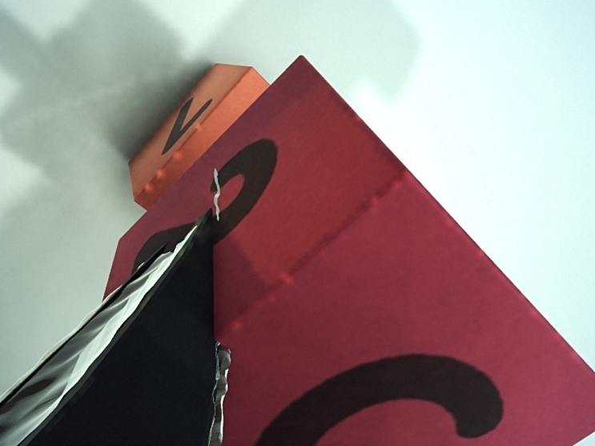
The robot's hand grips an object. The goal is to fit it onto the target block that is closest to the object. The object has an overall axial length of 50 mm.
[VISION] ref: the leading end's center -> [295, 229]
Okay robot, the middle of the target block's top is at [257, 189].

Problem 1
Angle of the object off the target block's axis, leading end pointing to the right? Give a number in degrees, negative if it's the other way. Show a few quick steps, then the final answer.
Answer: Leading end at [295, 229]
50 mm back along its center line: [366, 442]
If it were straight, that would be at [442, 370]
The difference has a component of 64.7 px to the left
At about 7.72 px/mm, that's 64.7 / 7.72 = 8.4 mm
Its back end leans asin(8.4 / 50) = 10° that way, so its leading end points to the right
Final answer: 10
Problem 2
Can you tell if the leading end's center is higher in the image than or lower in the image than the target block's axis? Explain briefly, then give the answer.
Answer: Leading end at [295, 229], target block at [257, 189]
Gap along the axis ≈ 45.7 mm
Pushed straight on, it lands at [241, 178]
Its miss has a component of 12.5 px toward the top of the picture
Scale that way ≈ 3.31 px/mm
Offset = 12.5 / 3.31 = 3.8 mm
Final answer: Higher
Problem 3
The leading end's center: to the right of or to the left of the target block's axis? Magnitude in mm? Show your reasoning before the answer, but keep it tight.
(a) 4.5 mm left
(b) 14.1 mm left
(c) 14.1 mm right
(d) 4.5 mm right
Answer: Leading end at [295, 229], target block at [257, 189]
Gap along the axis ≈ 45.7 mm
Pushed straight on, it lands at [241, 178]
Its miss has a component of 14.8 px to the left
Scale that way ≈ 3.32 px/mm
Offset = 14.8 / 3.32 = 4.5 mm
Final answer: a
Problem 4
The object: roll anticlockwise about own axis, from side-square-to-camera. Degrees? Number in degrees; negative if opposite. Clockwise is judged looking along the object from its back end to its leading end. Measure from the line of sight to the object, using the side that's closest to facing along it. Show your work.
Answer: Across its leading end, its midline runs from [213, 303] to [386, 146]
Square to the camera, that would run from [181, 267] to [409, 191]
So it's rolled about 27° anticlockwise
Final answer: 27
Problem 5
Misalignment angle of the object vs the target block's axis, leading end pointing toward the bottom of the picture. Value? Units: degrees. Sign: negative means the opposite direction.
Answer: -11
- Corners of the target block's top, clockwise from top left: [251, 64], [364, 179], [261, 296], [132, 201]
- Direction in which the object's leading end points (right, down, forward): [-0.16, -0.48, 0.86]
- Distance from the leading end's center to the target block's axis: 5.8 mm
